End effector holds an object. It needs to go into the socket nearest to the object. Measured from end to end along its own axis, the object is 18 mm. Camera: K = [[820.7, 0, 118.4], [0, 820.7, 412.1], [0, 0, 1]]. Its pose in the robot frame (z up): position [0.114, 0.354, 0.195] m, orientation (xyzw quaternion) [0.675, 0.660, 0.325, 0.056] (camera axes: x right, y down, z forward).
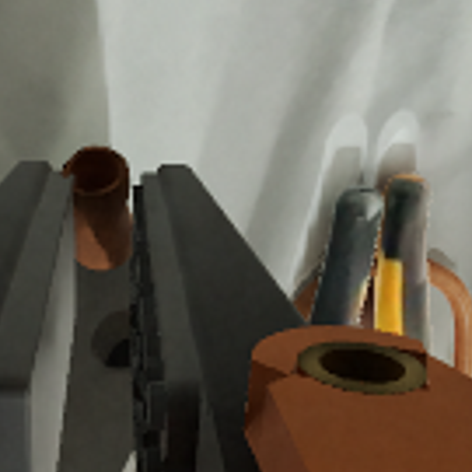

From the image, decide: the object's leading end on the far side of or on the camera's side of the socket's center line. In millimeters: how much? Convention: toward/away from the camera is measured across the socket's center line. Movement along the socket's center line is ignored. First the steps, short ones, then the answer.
Leading end at (106, 248), socket at (125, 338)
Gap along the axis ≈ 22.0 mm
Pushed straight in, it lands at (132, 319)
Its miss has a component of 15.6 px away from the camera
Scale that way ≈ 5.34 px/mm
Offset = 15.6 / 5.34 = 2.9 mm
=> Far side, 2.9 mm

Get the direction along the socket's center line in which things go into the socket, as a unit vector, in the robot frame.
[0.75, 0.45, -0.48]

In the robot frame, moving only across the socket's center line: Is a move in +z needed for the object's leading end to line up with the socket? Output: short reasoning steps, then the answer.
Move right ≈ -2.2 mm, along [-0.41, 0.89, 0.20]
Move away from the camera ≈ -2.9 mm, along [-0.51, -0.05, -0.86]
z: -2.2 × 0.2 + -2.9 × -0.86 = 2.1 mm
=> Yes

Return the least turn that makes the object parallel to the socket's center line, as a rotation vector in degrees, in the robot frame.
[4, -1, 5]

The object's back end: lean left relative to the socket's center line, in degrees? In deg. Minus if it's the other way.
-7

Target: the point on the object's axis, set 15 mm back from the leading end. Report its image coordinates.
(96, 182)

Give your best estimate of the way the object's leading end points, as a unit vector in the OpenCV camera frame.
[0.06, 0.36, 0.93]

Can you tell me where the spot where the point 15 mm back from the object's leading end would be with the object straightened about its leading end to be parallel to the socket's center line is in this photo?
(82, 184)
